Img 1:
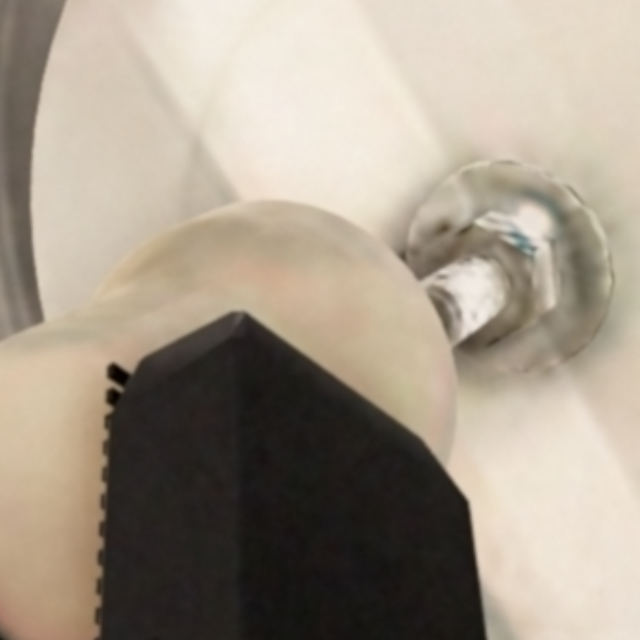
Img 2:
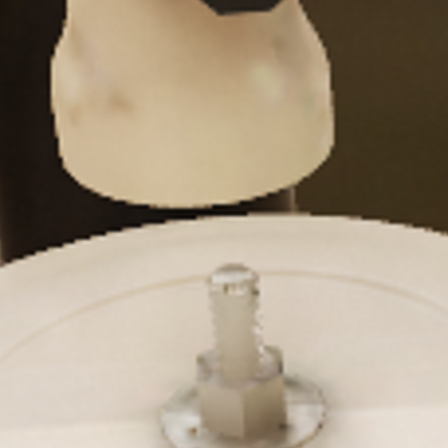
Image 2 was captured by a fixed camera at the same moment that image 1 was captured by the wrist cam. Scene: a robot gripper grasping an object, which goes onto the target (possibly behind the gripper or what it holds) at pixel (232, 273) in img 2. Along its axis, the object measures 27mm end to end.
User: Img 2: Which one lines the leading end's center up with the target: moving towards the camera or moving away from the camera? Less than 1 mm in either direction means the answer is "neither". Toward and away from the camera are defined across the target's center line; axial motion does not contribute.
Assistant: away

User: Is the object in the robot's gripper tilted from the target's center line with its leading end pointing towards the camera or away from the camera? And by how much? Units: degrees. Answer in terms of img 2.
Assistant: 1° towards

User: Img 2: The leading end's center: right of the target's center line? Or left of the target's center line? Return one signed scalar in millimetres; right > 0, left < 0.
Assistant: -1.7

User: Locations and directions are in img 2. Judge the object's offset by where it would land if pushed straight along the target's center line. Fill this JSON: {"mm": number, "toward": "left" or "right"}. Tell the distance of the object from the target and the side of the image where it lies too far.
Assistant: {"mm": 1.7, "toward": "left"}

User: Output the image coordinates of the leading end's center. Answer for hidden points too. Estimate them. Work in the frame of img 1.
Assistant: [290, 376]

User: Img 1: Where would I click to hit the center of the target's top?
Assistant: [425, 321]

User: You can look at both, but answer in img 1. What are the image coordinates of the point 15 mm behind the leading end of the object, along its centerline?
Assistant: [172, 445]

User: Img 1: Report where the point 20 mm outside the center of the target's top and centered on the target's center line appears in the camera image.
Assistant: [297, 406]

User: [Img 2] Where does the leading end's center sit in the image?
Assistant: [201, 148]

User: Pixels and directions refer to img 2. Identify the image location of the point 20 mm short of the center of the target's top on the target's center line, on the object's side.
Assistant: [214, 70]

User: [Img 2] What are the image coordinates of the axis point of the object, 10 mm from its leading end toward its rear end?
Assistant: [188, 37]

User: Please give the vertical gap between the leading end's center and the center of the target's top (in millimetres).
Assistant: 14.2

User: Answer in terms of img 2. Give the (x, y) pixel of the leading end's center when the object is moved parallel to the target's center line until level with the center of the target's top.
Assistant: [214, 290]

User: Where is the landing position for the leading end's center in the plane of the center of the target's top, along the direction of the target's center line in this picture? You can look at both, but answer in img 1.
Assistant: [380, 320]

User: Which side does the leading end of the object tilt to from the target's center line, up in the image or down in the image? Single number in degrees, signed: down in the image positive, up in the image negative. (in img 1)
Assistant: 1

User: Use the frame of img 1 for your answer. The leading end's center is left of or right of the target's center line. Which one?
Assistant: left

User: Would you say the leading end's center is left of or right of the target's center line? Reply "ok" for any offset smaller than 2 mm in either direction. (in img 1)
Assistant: left
